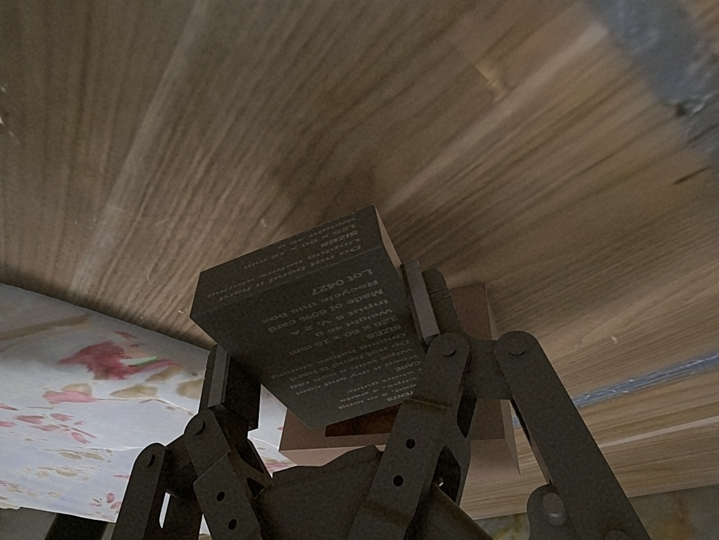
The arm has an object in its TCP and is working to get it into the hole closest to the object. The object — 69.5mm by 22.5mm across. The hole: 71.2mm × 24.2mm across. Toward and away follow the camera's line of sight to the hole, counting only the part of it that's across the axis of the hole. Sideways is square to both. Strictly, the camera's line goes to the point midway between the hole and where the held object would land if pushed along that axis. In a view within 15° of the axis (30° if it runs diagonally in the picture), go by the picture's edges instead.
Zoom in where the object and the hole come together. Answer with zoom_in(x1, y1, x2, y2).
zoom_in(190, 220, 500, 530)
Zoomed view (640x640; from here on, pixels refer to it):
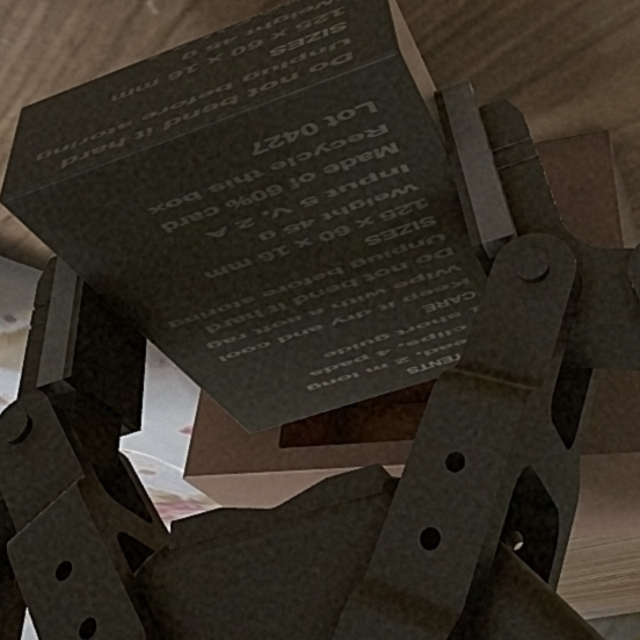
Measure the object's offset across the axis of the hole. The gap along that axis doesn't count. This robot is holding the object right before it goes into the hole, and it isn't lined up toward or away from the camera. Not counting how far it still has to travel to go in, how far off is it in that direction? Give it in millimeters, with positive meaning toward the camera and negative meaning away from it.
-2 mm
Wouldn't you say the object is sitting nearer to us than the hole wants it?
No
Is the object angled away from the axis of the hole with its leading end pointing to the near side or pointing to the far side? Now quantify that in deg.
1 degree to the near side
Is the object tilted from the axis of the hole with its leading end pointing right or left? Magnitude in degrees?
1 degree left
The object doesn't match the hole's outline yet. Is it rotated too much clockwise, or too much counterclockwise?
It's rotated too much counterclockwise.
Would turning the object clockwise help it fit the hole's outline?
Yes.
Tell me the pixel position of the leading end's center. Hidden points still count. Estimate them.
[383, 348]
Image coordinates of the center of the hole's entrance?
[415, 390]
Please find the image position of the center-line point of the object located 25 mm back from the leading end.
[343, 292]
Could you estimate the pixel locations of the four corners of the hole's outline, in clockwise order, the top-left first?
[290, 357], [557, 329], [565, 430], [277, 448]
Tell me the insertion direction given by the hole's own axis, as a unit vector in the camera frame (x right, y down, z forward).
[0.38, 0.63, 0.68]
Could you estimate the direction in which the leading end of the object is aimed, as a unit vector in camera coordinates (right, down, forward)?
[0.37, 0.65, 0.66]
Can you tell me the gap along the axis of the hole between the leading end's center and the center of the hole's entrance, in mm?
19
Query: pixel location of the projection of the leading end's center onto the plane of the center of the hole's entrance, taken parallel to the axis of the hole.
[411, 383]
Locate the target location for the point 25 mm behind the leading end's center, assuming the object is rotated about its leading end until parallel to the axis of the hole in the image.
[342, 295]
